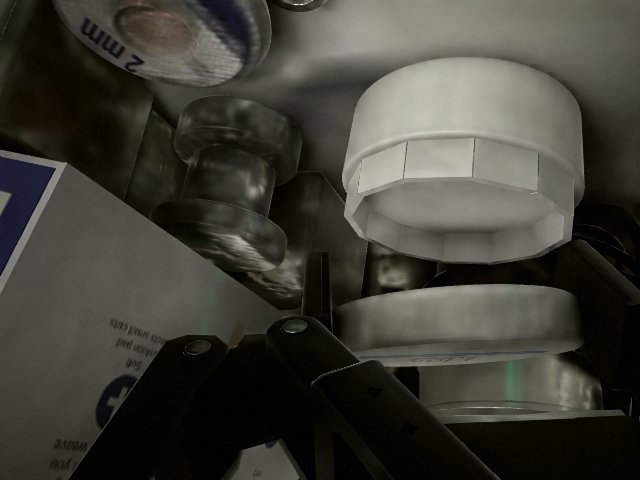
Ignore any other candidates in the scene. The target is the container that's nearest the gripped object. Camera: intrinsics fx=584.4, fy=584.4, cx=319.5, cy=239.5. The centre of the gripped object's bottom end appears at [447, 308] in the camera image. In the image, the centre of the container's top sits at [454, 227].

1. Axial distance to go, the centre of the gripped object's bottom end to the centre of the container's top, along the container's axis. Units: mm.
18.6 mm

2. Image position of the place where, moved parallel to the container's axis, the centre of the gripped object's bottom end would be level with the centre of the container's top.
[452, 243]

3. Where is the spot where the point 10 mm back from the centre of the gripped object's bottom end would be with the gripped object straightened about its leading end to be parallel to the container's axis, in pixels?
[444, 345]

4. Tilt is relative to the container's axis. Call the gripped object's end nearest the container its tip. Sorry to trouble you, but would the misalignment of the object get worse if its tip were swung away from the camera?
No

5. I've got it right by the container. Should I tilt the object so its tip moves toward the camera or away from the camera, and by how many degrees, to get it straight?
Tip away from the camera, 5.6°

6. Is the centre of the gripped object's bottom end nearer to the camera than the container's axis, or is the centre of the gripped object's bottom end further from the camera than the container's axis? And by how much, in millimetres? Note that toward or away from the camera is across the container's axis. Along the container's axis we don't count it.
11.1 mm further

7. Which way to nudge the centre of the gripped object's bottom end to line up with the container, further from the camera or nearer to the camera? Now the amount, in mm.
11.1 mm nearer

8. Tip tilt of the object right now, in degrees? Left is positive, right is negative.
+10.0°

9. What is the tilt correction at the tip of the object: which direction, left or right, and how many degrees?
Right, 10.0°
